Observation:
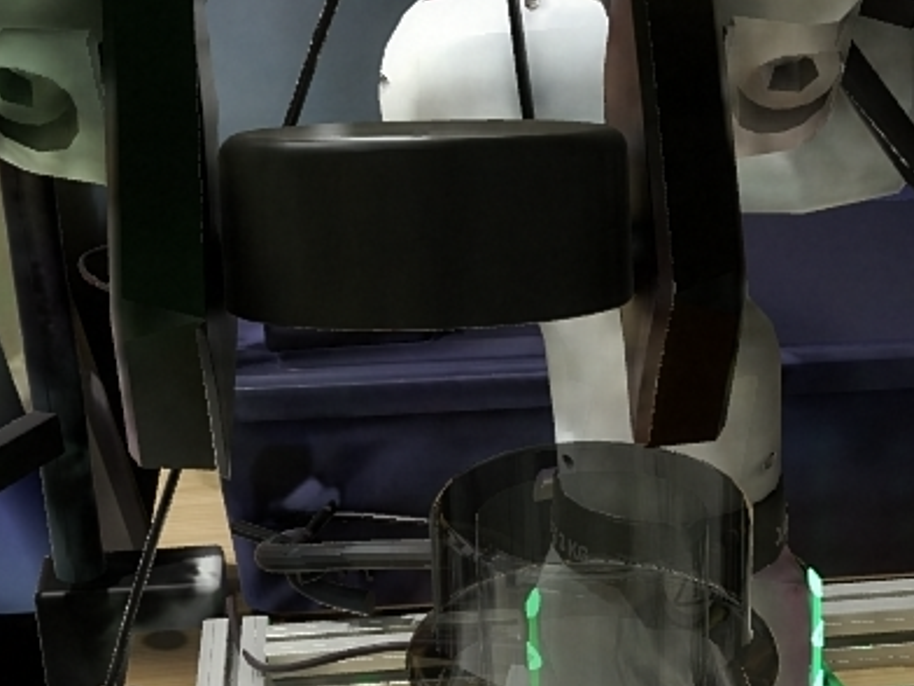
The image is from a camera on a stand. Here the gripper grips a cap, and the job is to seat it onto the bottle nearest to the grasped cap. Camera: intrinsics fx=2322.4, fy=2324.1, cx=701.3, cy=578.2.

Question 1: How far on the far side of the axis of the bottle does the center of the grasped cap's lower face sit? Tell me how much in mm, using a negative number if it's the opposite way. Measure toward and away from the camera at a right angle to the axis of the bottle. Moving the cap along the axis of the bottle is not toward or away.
4
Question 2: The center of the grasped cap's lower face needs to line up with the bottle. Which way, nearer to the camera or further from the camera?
Nearer
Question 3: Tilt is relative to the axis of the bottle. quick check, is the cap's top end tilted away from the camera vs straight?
yes
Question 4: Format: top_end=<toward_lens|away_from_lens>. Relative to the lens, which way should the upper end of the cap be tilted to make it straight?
top_end=toward_lens
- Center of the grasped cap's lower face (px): (431, 303)
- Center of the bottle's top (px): (589, 497)
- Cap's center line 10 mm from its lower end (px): (425, 167)
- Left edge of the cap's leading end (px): (226, 309)
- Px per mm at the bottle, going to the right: 13.1
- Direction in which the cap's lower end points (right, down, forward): [0.02, 0.97, 0.24]
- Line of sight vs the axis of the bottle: 66 degrees
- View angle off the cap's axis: 83 degrees
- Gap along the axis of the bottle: 14 mm
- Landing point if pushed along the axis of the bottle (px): (441, 481)
